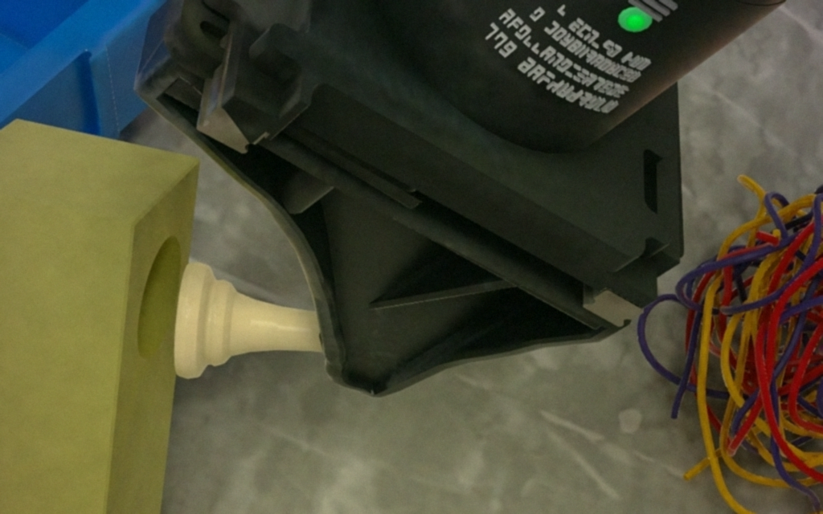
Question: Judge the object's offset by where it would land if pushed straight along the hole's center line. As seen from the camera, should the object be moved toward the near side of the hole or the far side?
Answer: far
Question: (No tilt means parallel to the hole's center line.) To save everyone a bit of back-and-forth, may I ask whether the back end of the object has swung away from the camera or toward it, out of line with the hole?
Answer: Away
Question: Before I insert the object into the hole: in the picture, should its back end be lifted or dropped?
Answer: Dropped
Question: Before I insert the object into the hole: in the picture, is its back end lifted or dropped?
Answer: Lifted
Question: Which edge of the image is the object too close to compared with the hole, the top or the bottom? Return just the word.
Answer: bottom
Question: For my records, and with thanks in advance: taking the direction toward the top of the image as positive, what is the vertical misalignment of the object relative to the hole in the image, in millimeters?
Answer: -3.3 mm
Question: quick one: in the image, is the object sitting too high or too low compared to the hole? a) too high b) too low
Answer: b
